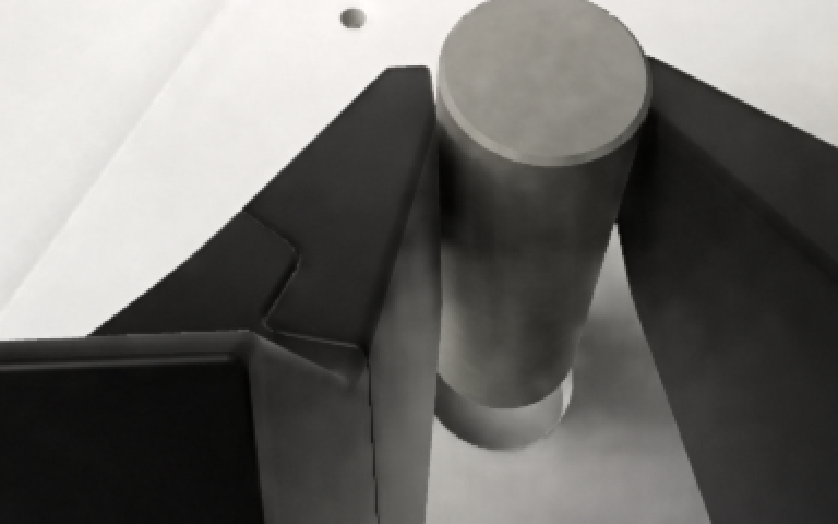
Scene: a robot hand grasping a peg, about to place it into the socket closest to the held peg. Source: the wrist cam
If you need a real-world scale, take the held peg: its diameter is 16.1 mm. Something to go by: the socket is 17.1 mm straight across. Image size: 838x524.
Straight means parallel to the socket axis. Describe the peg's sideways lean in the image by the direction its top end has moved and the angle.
Left, 2°
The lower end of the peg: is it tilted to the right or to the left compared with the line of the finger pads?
left
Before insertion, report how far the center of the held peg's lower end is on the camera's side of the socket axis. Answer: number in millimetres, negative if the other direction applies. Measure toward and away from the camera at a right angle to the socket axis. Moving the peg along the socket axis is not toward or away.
0.3
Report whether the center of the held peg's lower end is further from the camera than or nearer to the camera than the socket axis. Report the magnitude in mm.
nearer, 0.3 mm
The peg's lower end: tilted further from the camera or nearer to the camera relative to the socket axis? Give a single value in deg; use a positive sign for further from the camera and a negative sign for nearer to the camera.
0
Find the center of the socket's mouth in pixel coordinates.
[496, 371]
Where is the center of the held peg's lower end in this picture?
[500, 335]
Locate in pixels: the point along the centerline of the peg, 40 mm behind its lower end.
[533, 136]
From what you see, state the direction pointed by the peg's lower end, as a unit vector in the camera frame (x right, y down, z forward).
[0.01, 0.64, 0.77]
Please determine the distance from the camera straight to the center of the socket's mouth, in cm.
14.5 cm
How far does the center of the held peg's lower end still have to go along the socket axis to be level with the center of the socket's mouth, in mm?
11.1 mm
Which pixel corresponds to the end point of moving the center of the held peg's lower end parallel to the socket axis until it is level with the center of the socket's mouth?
[491, 372]
